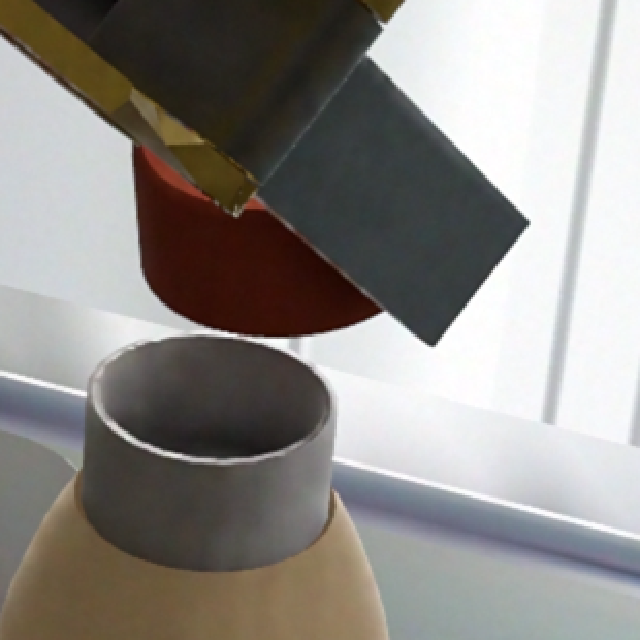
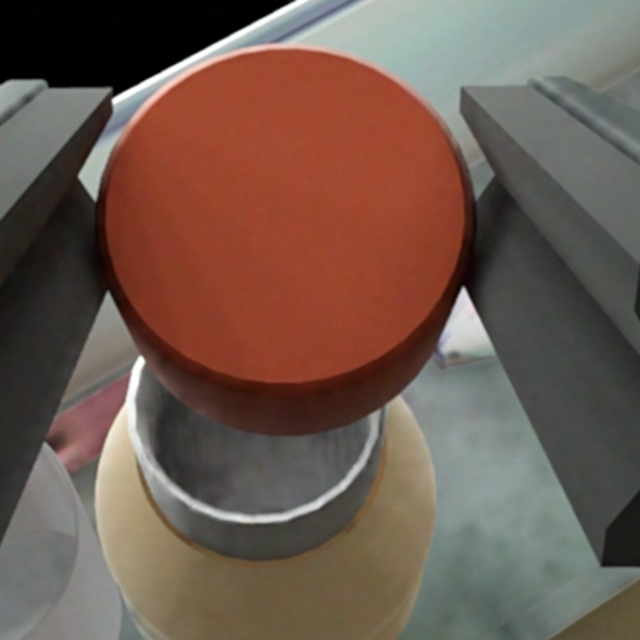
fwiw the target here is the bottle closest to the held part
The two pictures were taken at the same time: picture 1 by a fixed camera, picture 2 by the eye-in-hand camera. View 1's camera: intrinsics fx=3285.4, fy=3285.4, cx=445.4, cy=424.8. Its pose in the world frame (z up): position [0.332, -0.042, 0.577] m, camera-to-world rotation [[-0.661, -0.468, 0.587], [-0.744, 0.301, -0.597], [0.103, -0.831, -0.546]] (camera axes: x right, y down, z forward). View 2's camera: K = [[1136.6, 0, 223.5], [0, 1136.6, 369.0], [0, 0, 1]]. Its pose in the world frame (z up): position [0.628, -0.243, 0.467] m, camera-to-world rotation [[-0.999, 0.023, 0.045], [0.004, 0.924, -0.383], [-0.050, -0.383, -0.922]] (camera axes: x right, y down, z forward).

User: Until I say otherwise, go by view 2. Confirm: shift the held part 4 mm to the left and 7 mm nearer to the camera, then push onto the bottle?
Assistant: Not yet. Swing the held part's back end 8° further from the camera, pivoting on its bottom. Then make that move, and slide it straight on.
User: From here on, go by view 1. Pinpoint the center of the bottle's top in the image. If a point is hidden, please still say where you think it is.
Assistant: (212, 396)
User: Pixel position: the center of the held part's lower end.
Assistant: (284, 253)
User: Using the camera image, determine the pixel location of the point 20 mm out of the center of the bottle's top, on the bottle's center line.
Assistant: (222, 276)
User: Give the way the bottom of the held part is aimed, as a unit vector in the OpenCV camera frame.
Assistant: [0.01, 0.79, 0.62]
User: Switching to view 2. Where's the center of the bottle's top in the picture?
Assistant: (256, 401)
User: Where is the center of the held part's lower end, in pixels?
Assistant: (285, 273)
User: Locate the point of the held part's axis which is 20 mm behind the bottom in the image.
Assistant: (283, 209)
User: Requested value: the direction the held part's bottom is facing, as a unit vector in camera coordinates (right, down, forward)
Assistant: [0.06, 0.25, 0.97]
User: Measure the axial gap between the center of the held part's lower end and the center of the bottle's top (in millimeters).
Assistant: 23 mm
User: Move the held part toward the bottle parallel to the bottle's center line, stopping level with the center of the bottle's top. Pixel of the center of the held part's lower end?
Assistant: (285, 351)
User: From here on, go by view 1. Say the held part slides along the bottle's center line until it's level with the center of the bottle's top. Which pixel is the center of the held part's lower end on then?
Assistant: (271, 394)
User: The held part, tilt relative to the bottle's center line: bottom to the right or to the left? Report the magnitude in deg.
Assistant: Right, 7°
